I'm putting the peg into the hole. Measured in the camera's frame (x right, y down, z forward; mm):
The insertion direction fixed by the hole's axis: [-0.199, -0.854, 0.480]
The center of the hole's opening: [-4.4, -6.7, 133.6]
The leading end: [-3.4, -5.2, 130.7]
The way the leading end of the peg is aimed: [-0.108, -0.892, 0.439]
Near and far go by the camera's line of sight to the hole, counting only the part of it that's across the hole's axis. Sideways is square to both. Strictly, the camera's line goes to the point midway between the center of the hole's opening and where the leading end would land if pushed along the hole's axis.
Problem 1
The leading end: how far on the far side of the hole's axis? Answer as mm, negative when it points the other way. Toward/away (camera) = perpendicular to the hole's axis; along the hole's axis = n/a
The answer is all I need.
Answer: -1.7
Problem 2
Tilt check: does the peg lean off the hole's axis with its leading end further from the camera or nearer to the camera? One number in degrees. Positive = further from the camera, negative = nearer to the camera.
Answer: -3
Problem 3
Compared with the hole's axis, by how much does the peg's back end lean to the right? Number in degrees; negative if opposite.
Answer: -6
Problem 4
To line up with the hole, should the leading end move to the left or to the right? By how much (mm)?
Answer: Left, 0.6 mm
